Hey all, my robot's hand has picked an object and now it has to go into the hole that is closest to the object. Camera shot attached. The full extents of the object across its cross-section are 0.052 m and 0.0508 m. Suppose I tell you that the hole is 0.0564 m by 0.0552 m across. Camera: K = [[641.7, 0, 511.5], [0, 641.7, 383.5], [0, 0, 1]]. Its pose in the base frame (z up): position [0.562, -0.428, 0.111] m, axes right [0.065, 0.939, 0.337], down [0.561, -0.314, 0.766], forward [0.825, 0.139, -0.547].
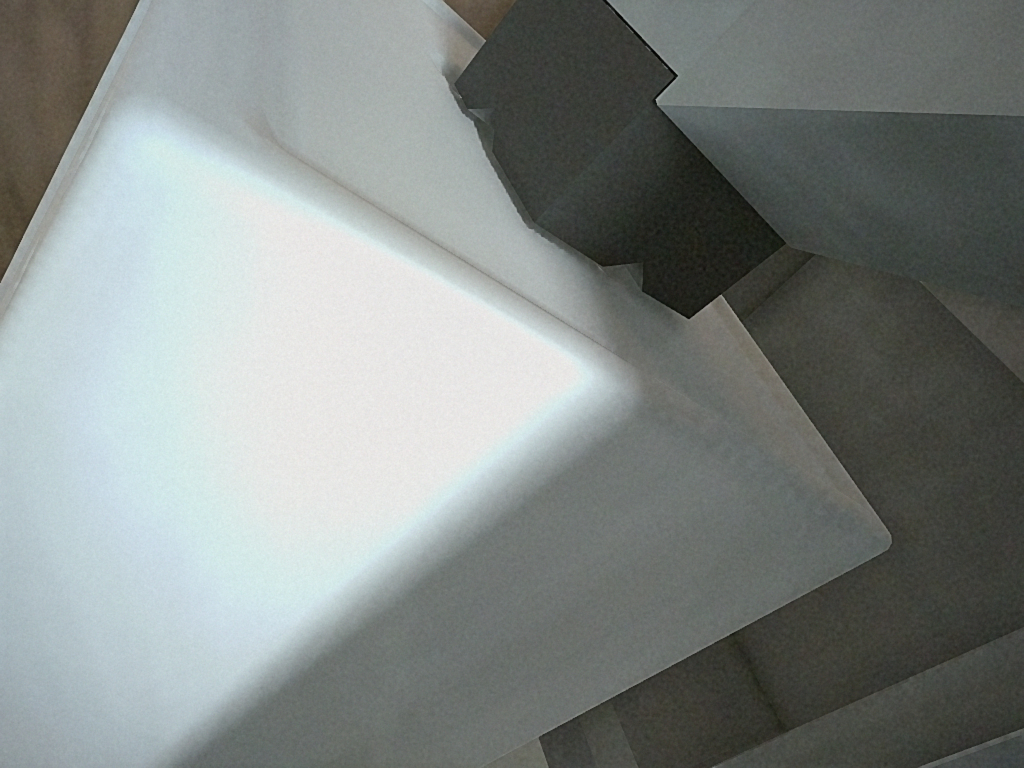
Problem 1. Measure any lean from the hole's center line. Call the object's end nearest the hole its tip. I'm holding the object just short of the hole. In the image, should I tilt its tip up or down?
Up
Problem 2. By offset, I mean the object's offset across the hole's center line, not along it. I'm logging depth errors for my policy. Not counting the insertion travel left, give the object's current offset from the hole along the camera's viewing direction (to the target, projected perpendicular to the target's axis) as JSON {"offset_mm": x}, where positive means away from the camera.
{"offset_mm": 12}
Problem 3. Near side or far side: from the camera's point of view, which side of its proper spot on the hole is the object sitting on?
Far side
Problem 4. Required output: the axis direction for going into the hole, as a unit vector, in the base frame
[0.64, 0.77, 0.00]
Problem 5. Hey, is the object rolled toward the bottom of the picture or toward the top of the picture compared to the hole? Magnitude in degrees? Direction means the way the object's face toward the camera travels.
0°
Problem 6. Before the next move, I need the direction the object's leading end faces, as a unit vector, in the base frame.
[0.75, 0.64, 0.16]
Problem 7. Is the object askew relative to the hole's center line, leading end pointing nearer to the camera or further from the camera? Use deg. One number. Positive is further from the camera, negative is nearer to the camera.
2
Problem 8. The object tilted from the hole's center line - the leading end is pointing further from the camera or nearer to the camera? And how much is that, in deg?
further, 2°
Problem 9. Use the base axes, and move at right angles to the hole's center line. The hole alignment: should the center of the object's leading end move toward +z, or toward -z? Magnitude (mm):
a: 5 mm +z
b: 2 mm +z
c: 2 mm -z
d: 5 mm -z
a
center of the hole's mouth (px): (702, 458)
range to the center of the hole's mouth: 7.8 cm
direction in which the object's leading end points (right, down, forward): [0.70, 0.34, 0.62]
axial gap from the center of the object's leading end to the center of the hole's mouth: 11 mm
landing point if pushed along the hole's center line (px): (624, 468)
